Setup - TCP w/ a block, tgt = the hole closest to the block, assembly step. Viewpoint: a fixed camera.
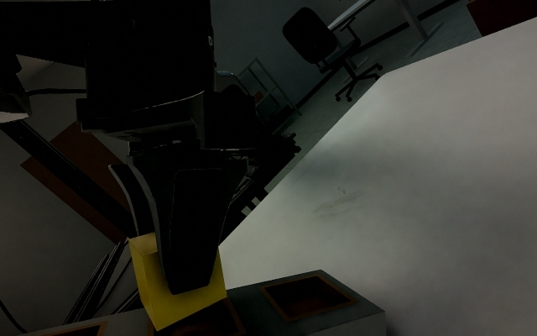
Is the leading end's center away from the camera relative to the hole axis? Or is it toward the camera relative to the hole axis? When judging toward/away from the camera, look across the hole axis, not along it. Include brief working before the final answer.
Leading end at (182, 298), hole at (193, 321)
Gap along the axis ≈ 13.2 mm
Pushed straight in, it lands at (184, 320)
Its miss has a component of 3.0 px away from the camera
Scale that way ≈ 0.87 px/mm
Offset = 3.0 / 0.87 = 3.4 mm
Final answer: Away
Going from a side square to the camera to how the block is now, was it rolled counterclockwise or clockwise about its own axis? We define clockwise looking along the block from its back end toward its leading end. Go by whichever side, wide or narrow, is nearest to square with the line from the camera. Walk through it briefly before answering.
Across its leading end, its midline runs from (148, 314) to (213, 285)
Square to the camera, that would run from (147, 310) to (215, 288)
So it's rolled about 13° counterclockwise
Final answer: Counterclockwise
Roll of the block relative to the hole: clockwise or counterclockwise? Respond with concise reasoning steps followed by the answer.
Across its leading end, its midline runs from (148, 314) to (213, 285)
Matched to the hole, that would run from (147, 310) to (215, 288)
So it's rolled about 14° counterclockwise
Final answer: Counterclockwise
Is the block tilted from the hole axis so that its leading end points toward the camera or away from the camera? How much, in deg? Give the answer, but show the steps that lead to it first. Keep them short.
Leading end at (182, 298)
10 mm back along its center line: (179, 283)
If it were straight, that would be at (181, 282)
The difference has a component of 0.4 px toward the camera
At about 0.66 px/mm, that's 0.4 / 0.66 = 0.6 mm
Its back end leans asin(0.6 / 10) = 3° that way, so its leading end points away from the camera
Final answer: 3 degrees away
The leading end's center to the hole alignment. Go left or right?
Right
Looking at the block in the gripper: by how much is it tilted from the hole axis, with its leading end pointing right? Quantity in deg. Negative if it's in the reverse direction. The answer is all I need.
6
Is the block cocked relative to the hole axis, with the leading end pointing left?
No
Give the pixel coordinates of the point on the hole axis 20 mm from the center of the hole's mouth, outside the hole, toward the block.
(191, 288)
